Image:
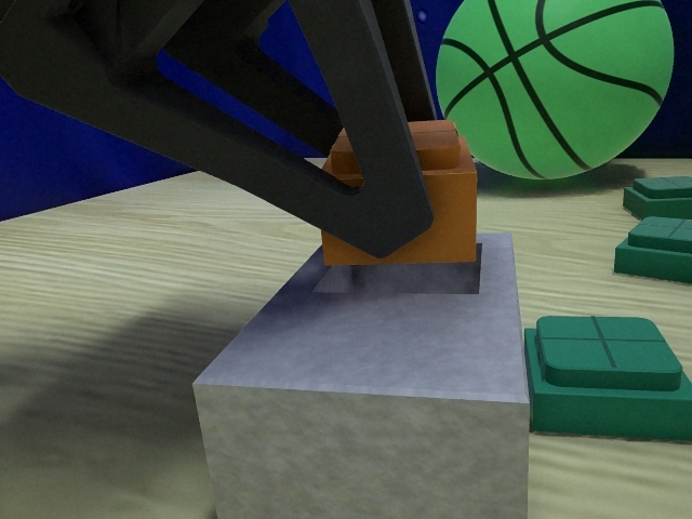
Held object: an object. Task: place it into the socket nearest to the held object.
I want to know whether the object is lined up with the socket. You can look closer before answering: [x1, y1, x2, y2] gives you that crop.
[210, 90, 570, 450]
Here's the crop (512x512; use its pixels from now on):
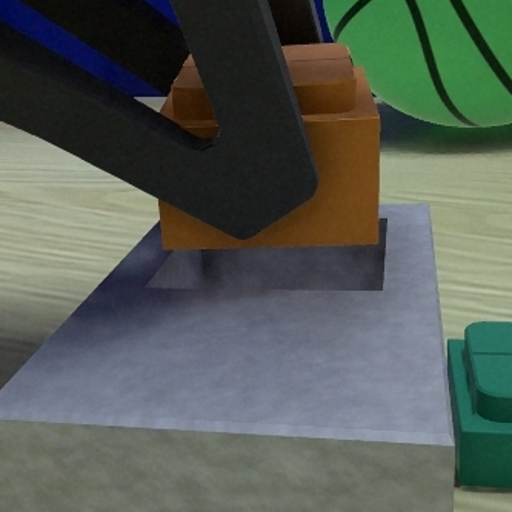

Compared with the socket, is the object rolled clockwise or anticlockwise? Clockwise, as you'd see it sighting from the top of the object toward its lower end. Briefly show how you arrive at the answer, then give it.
Across its lower end, its midline runs from (176, 210) to (369, 203)
Matched to the socket, that would run from (178, 205) to (370, 208)
So it's rolled about 7° anticlockwise
=> anticlockwise

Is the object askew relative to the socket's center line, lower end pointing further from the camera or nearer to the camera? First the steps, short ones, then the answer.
If it were straight, the object would be seen about 74° from end-on
It's seen about 68° from end-on
Its top leans 74 - 68 = 6° nearer to the camera, so its lower end points further from the camera
=> further
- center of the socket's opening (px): (276, 249)
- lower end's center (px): (271, 207)
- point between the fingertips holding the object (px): (298, 177)
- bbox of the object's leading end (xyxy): [162, 170, 378, 250]
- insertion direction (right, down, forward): [0.08, 0.95, 0.31]
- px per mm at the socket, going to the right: 6.0
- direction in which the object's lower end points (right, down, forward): [0.08, 0.91, 0.41]
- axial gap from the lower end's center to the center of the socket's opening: 7.4 mm
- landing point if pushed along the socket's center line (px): (274, 249)
